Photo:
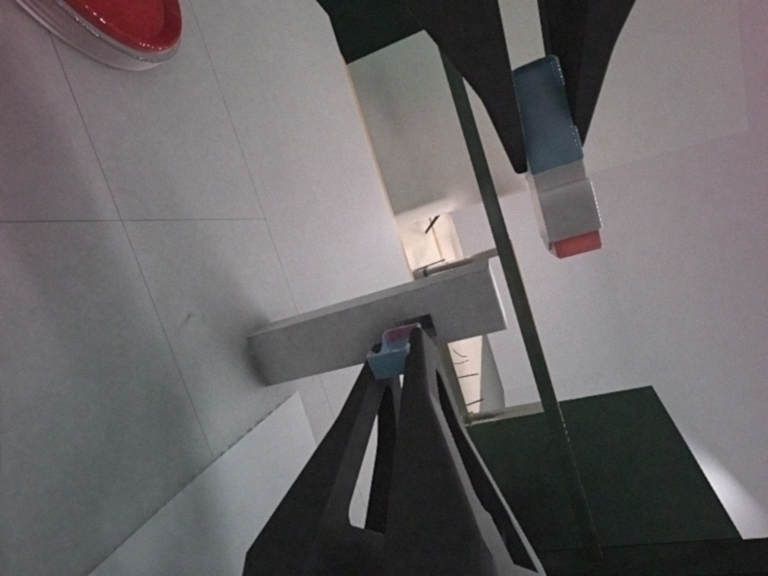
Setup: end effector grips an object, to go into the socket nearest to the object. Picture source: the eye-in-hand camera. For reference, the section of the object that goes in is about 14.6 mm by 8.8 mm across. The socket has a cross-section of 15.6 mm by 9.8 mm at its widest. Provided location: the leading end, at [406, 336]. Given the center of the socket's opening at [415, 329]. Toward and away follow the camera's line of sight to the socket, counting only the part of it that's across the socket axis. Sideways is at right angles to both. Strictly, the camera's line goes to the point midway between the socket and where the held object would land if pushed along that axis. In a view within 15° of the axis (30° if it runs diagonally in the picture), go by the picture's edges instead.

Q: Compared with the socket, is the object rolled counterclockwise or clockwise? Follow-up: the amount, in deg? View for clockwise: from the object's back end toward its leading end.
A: 0 degrees
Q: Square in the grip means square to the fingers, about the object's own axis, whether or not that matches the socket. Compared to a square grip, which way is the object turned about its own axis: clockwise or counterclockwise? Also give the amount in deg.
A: 1 degree clockwise
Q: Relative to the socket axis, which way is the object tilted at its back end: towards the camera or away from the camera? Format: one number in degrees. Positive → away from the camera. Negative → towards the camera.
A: 5
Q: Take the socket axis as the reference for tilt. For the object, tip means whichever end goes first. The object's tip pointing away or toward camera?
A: toward
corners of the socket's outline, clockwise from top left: [393, 322], [430, 313], [437, 336], [401, 344]
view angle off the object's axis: 28 degrees
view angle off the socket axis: 21 degrees
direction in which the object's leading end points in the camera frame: [0.28, -0.30, 0.91]
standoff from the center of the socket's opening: 11.4 mm
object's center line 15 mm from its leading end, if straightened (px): [398, 351]
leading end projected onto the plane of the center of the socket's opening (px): [411, 327]
